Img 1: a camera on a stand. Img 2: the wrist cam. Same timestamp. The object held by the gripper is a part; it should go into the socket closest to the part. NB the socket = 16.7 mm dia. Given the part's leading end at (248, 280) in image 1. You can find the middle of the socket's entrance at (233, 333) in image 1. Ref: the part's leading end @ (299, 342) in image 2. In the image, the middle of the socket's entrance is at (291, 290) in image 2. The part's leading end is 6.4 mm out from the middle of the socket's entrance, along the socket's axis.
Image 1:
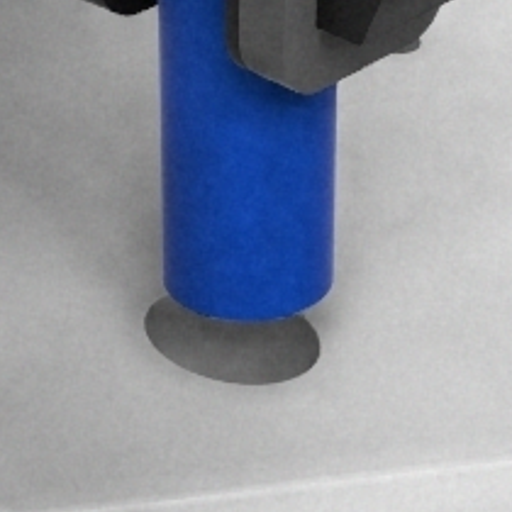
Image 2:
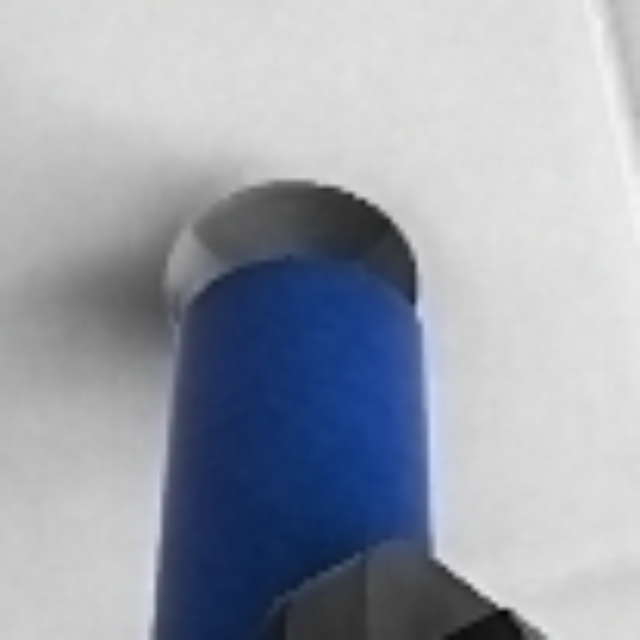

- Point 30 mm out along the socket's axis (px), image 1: (290, 59)
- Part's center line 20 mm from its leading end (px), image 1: (248, 93)
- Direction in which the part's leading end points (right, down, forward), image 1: [-0.07, 0.87, 0.50]
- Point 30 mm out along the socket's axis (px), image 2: (296, 599)
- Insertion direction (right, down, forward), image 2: [-0.01, -0.55, 0.83]
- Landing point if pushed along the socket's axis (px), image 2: (298, 286)
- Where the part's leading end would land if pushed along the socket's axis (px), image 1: (236, 336)

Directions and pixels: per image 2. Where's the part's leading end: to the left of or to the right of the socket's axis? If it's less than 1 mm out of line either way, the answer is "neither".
neither

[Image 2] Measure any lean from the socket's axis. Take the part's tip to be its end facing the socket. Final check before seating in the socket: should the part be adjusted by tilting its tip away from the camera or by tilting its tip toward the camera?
It should be adjusted by tilting its tip 10° away from the camera.

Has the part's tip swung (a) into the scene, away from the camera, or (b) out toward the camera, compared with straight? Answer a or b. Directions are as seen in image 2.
b

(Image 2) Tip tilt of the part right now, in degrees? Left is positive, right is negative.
-2°

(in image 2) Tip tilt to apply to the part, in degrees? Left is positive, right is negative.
+2°

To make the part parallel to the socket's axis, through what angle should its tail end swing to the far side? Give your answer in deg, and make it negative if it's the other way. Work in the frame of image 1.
1

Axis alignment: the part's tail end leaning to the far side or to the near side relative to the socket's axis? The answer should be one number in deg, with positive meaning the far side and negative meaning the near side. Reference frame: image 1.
-1
